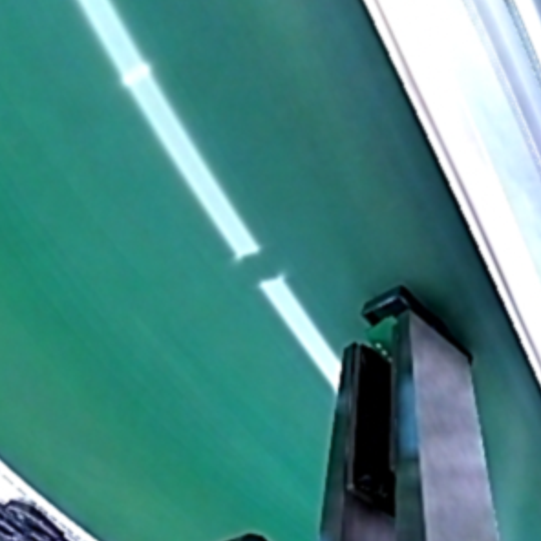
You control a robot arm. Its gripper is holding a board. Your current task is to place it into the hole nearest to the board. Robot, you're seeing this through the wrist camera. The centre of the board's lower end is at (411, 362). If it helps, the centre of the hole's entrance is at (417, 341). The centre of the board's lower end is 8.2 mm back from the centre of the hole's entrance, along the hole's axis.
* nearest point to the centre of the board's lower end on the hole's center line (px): (411, 362)
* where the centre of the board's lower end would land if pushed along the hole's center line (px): (417, 340)

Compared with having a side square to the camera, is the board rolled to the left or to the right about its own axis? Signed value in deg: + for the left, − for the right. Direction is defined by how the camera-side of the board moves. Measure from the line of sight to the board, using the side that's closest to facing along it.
-32

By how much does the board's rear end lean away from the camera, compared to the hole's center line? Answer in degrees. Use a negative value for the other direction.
-16

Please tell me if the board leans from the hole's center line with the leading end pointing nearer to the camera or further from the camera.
further

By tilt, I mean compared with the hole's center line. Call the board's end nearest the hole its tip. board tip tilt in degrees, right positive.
5

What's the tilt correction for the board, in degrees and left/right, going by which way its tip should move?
5° left
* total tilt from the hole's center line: 16°
